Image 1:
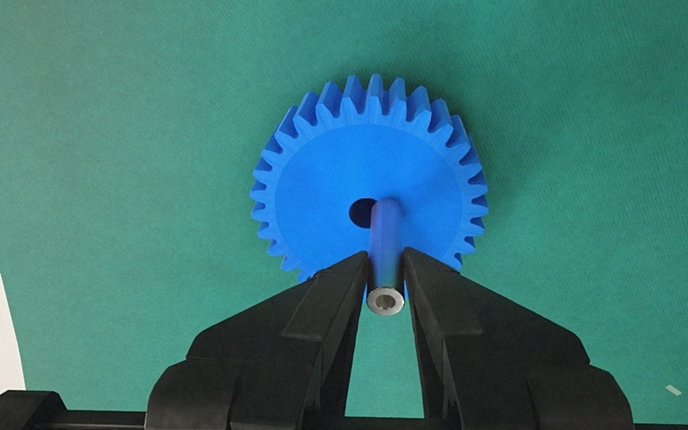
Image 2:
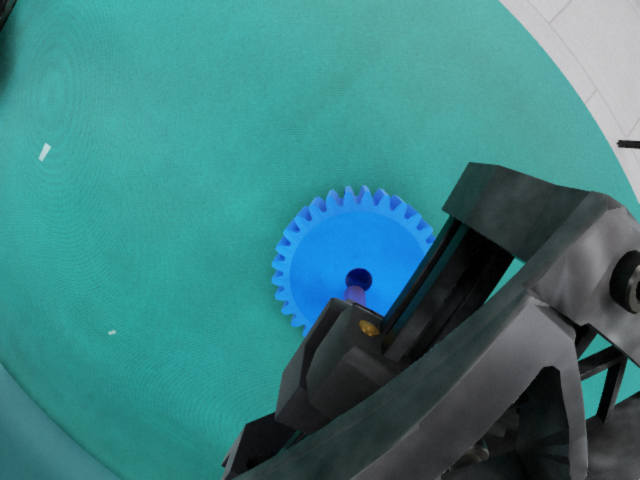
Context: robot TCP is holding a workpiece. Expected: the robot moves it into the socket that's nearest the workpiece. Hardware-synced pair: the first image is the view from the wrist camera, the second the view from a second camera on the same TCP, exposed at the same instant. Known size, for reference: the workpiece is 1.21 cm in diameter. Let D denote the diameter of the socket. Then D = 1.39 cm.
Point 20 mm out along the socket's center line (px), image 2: (359, 296)

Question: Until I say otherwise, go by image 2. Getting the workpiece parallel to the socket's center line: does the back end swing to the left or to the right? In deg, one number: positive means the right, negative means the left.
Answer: +1
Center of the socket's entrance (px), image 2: (358, 280)
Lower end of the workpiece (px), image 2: (354, 295)
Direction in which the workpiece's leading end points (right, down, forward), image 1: [0.08, -0.53, 0.84]
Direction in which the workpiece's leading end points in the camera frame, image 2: [0.11, -0.25, 0.96]

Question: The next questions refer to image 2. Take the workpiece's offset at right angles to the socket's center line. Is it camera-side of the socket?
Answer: No.

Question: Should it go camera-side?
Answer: Yes.
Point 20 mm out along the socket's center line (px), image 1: (364, 240)
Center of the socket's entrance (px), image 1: (366, 213)
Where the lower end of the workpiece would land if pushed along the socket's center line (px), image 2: (354, 294)
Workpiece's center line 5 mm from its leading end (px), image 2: (354, 299)
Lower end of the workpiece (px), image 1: (386, 211)
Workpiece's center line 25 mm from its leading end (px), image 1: (386, 247)
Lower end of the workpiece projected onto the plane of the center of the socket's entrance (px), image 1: (386, 209)

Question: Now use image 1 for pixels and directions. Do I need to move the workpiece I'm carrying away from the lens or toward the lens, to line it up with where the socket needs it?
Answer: I need to move it away from the lens.
